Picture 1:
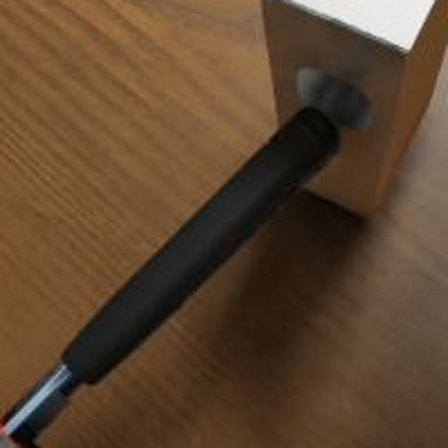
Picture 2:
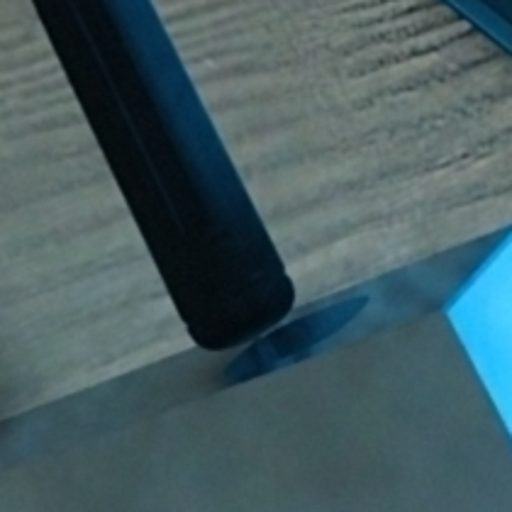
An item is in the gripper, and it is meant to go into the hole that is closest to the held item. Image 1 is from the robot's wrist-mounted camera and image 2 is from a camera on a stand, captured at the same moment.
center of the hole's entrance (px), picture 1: [334, 100]
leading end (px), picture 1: [330, 120]
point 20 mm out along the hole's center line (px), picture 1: [291, 177]
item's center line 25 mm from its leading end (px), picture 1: [251, 198]
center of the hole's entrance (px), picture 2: [295, 336]
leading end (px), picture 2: [254, 336]
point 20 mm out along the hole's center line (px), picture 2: [226, 209]
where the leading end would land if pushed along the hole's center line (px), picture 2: [261, 349]
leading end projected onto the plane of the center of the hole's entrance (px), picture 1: [334, 113]

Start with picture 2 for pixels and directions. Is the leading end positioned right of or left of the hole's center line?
left

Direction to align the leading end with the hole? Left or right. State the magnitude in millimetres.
5.0 mm right

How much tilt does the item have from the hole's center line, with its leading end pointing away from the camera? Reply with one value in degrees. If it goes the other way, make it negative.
-20.5

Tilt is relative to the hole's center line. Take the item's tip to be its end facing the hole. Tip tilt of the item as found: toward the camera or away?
As found, the tip is tilted 20.5° toward the camera.

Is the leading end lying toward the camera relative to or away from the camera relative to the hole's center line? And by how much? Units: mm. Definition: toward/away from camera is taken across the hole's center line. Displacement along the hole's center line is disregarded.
3.3 mm away
